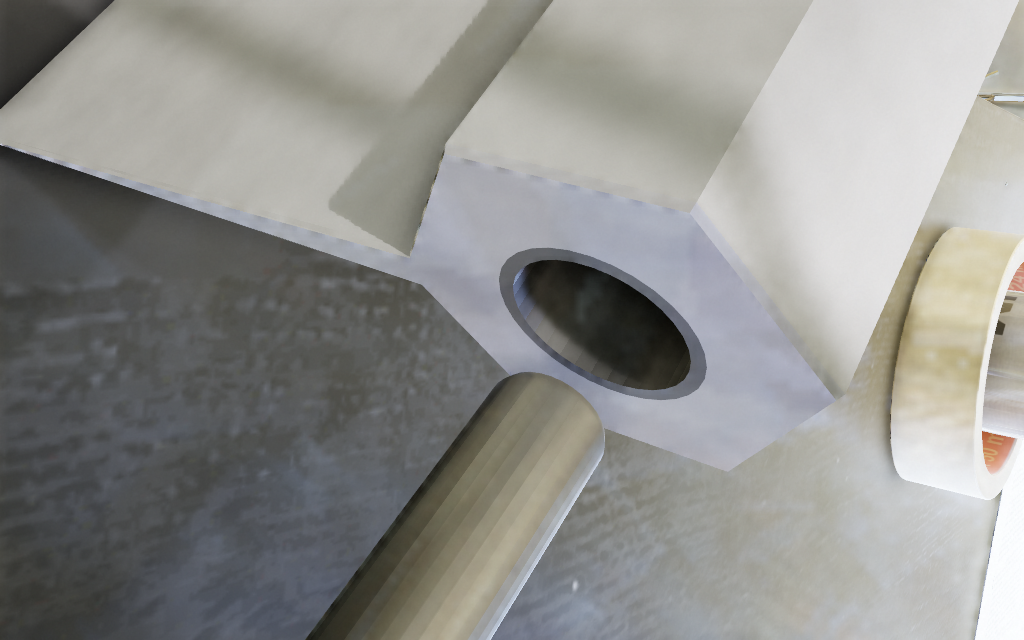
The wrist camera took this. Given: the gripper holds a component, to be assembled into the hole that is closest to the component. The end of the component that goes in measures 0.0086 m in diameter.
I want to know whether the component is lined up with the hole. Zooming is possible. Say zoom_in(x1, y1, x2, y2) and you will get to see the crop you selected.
zoom_in(290, 80, 850, 640)
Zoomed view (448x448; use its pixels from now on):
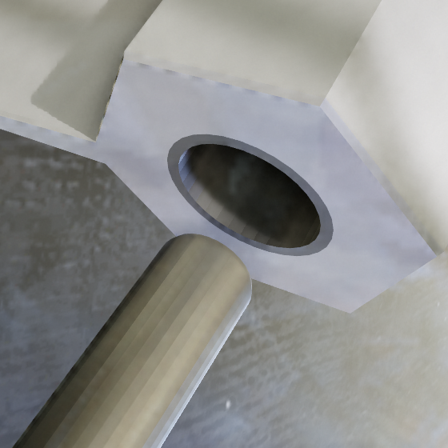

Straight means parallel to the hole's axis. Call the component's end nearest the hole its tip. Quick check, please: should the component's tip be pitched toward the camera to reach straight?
Yes

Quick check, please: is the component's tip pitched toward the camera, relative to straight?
No

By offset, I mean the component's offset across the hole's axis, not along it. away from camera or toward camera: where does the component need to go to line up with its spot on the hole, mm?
toward camera, 3.9 mm

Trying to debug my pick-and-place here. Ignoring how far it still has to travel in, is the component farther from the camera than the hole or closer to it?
Farther
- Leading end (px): (210, 267)
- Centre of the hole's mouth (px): (247, 198)
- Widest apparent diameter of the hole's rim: 158 px
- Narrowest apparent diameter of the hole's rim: 76 px
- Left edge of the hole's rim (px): (179, 158)
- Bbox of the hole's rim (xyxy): [179, 144, 320, 247]
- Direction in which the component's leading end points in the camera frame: [0.47, -0.61, 0.64]
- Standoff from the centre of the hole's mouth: 5.4 mm
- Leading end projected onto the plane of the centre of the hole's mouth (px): (239, 218)
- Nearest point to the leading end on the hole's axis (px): (217, 249)
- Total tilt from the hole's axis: 13.6 degrees
